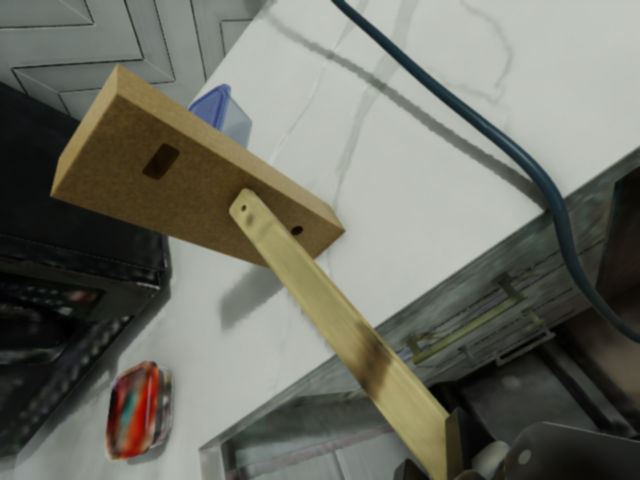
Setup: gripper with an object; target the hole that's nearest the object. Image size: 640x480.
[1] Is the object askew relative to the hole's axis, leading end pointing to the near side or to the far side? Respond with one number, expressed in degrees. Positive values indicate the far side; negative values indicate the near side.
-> 3
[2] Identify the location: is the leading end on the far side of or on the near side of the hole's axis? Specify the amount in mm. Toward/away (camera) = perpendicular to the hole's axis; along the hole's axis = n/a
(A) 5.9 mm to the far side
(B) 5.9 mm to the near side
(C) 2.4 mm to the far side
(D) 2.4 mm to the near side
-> B
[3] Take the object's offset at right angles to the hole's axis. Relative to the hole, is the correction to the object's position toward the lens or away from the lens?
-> Away from the lens
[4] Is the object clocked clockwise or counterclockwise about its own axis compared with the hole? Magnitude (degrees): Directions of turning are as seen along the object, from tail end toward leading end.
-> 0°
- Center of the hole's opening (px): [242, 203]
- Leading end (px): [239, 200]
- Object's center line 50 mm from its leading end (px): [272, 240]
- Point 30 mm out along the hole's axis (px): [252, 231]
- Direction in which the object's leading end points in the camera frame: [-0.57, -0.58, 0.59]
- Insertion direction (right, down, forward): [-0.38, -0.70, 0.60]
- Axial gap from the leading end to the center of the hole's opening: 2.5 mm
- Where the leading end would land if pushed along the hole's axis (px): [239, 197]
